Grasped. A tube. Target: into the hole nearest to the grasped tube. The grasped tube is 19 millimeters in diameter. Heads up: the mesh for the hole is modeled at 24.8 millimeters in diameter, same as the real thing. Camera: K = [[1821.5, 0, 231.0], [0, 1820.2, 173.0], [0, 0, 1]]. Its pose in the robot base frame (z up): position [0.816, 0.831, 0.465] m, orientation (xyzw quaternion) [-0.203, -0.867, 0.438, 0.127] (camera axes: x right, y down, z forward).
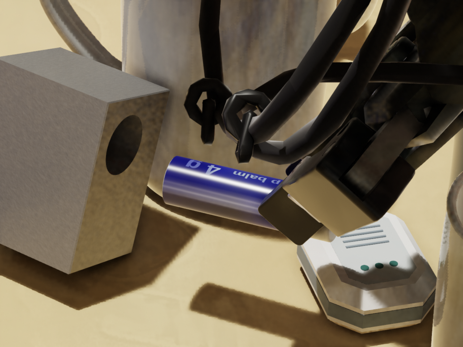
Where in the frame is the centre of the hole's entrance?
(124, 145)
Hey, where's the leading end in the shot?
(171, 179)
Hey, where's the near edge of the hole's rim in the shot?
(110, 139)
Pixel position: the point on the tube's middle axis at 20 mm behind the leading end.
(219, 190)
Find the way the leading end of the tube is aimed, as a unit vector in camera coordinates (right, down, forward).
[-0.93, -0.21, 0.30]
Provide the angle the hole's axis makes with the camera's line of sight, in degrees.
62
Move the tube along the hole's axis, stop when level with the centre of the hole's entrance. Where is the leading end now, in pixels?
(118, 158)
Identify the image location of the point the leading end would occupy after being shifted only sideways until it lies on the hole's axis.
(177, 166)
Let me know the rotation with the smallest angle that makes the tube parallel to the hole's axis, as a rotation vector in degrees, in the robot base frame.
[-2, -1, -11]
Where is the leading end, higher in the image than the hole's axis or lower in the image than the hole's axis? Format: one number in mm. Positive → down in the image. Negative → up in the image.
+5.5
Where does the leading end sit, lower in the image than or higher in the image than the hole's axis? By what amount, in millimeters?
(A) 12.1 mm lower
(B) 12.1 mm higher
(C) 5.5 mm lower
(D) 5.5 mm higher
C
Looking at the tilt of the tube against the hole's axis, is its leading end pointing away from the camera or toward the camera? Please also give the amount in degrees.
7° toward
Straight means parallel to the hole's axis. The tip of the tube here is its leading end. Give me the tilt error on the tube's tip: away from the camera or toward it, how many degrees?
Toward the camera, 7°
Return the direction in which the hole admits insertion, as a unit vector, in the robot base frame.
[0.50, -0.86, 0.00]
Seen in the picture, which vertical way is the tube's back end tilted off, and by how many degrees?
Up, 9°
